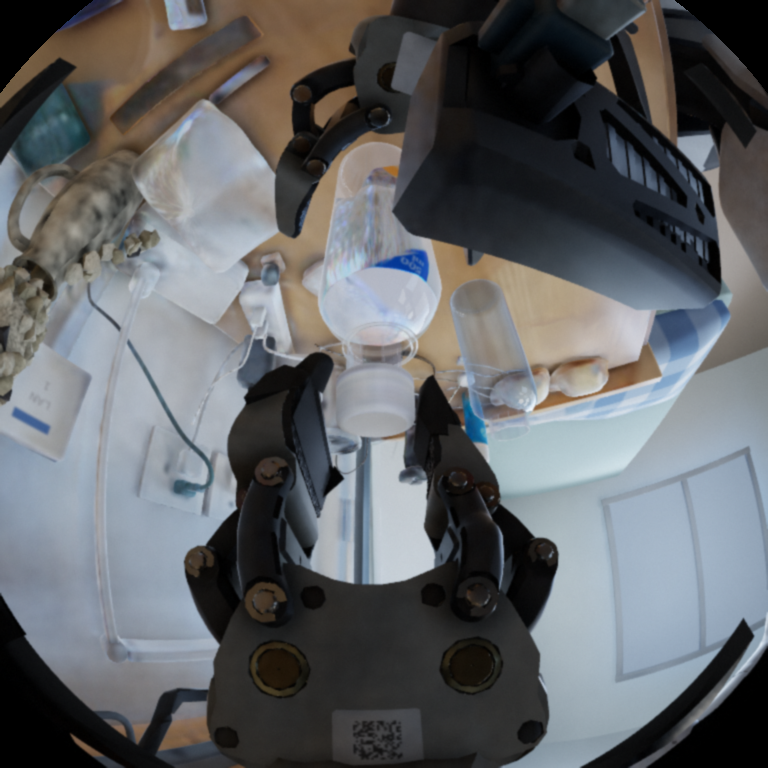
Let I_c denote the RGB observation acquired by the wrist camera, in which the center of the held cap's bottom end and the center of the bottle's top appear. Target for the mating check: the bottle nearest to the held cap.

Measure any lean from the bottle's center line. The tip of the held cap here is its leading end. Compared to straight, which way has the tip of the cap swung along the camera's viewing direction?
Toward the camera
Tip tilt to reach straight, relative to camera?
2° away from the camera.
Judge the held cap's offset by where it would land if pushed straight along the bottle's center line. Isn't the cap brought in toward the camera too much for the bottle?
Yes
